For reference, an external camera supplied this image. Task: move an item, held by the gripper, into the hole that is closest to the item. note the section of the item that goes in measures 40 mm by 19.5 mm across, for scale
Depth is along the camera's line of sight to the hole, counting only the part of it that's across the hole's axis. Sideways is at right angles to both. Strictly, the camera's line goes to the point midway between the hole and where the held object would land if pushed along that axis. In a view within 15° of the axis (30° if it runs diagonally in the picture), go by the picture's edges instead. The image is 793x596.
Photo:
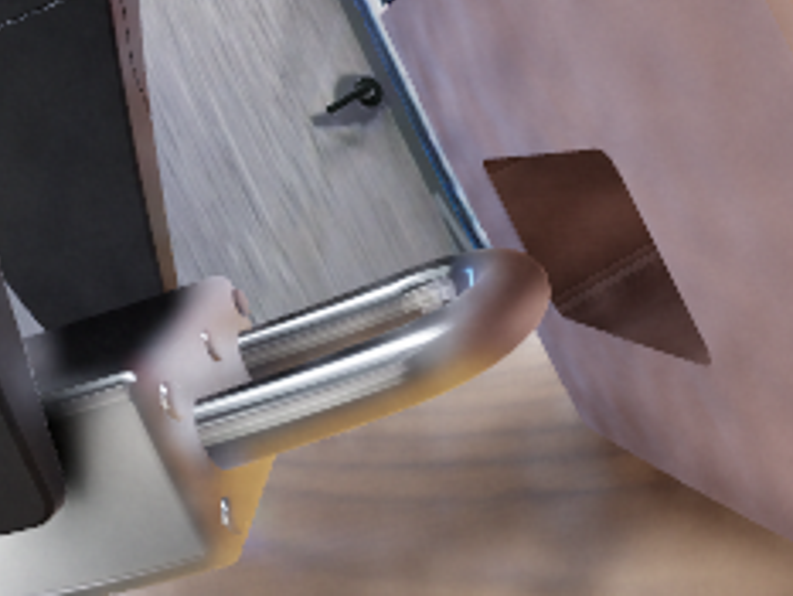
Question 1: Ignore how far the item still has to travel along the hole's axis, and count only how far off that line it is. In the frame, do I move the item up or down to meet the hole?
up

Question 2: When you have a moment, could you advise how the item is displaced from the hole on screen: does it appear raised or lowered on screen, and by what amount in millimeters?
Lowered, 0.6 mm

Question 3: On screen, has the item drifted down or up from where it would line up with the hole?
Down

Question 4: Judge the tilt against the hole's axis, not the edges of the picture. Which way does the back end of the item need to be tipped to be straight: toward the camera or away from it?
The back end needs to be tipped toward the camera.

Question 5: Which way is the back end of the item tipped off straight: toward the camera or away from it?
The back end is tipped away from the camera.

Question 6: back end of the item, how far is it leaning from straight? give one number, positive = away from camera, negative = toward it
+12°

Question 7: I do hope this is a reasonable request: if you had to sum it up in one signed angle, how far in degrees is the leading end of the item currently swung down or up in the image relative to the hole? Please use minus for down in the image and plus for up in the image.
-5°

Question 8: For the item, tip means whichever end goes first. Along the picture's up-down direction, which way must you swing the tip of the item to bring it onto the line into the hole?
Upward

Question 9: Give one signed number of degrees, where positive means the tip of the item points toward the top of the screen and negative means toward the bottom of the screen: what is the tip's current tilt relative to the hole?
-5
